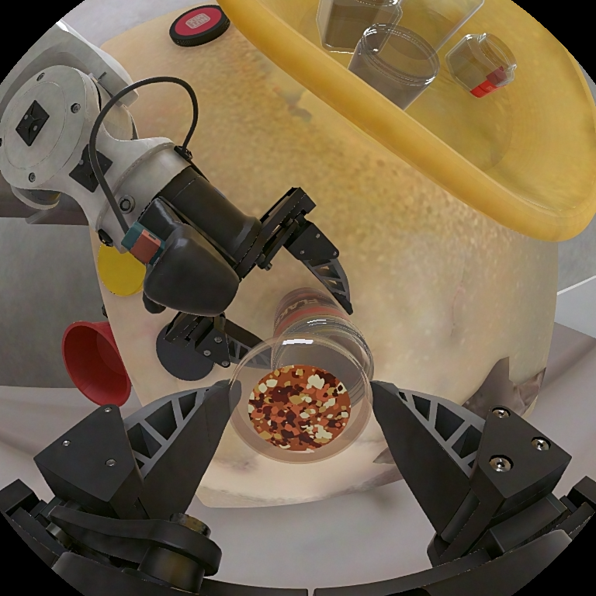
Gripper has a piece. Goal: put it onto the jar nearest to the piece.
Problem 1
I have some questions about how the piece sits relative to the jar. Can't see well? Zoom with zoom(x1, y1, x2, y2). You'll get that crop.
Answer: zoom(210, 230, 460, 480)
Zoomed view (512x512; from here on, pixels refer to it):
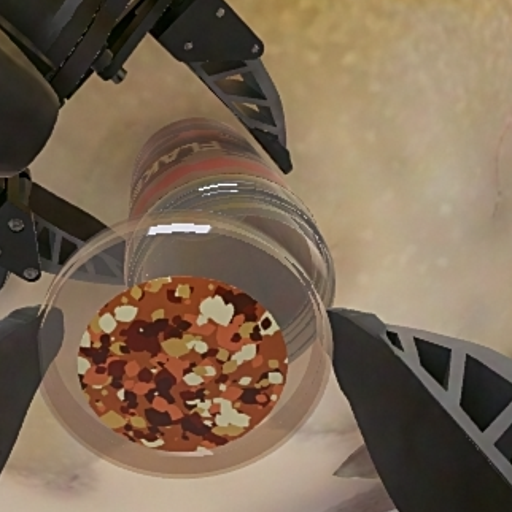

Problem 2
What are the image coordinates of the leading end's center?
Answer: (182, 346)

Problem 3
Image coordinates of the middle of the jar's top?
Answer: (237, 305)

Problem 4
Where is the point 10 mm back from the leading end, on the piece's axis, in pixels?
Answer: (182, 367)

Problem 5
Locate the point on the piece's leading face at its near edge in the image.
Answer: (149, 210)

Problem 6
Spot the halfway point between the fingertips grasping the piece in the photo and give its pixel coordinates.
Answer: (183, 352)

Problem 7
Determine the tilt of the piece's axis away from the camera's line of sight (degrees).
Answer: 28 degrees

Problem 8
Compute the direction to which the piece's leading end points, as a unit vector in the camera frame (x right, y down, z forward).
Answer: [0.00, -0.09, 1.00]

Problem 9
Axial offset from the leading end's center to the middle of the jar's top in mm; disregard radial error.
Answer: 24.9 mm

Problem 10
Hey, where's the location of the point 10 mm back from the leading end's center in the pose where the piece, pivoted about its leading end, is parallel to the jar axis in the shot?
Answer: (185, 372)

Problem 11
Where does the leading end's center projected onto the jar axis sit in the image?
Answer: (254, 357)

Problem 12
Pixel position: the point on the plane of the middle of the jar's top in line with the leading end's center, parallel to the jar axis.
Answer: (176, 294)

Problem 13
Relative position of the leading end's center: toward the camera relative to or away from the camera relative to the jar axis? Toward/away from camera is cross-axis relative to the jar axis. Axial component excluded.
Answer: Toward

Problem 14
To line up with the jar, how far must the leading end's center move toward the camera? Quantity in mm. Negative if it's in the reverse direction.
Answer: -7.9

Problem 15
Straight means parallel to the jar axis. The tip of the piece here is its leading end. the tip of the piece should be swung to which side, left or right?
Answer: left

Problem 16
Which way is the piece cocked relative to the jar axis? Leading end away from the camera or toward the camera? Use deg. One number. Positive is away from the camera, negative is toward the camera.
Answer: 7
